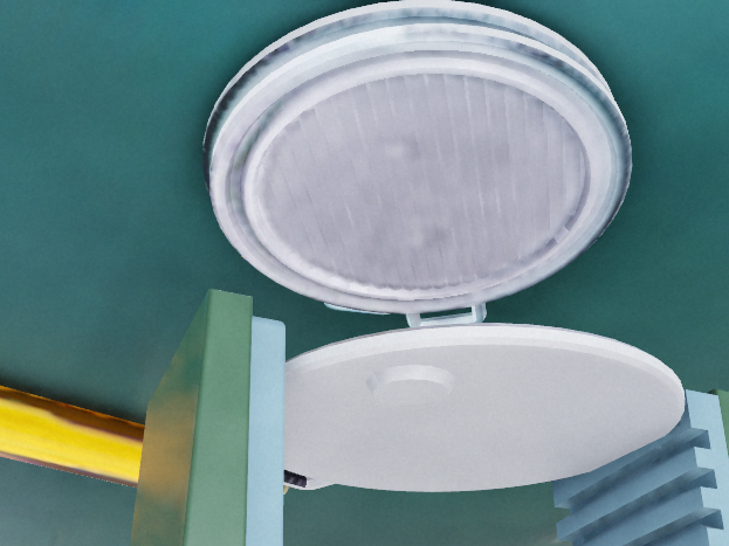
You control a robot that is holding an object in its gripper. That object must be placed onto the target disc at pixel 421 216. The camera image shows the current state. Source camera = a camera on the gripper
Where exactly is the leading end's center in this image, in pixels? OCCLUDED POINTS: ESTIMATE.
[439, 420]

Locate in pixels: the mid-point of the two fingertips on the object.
[447, 409]

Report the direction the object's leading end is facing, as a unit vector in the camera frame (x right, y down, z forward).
[-0.03, -0.95, 0.31]

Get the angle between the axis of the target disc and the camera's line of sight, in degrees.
52°

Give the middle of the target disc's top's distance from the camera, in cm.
10.8 cm

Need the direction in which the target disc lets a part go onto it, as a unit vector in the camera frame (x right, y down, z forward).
[-0.06, -0.90, 0.43]

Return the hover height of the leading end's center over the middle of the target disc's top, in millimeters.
21.7 mm

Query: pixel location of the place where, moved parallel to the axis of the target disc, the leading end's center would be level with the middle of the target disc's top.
[424, 240]

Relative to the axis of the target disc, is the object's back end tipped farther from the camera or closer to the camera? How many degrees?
Farther, 7°

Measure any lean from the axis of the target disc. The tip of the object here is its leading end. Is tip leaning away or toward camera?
toward

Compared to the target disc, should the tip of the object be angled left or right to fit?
Left.

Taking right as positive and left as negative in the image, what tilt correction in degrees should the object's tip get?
-2°

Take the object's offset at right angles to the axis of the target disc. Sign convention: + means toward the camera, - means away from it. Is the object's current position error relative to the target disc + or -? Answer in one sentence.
The error is -.
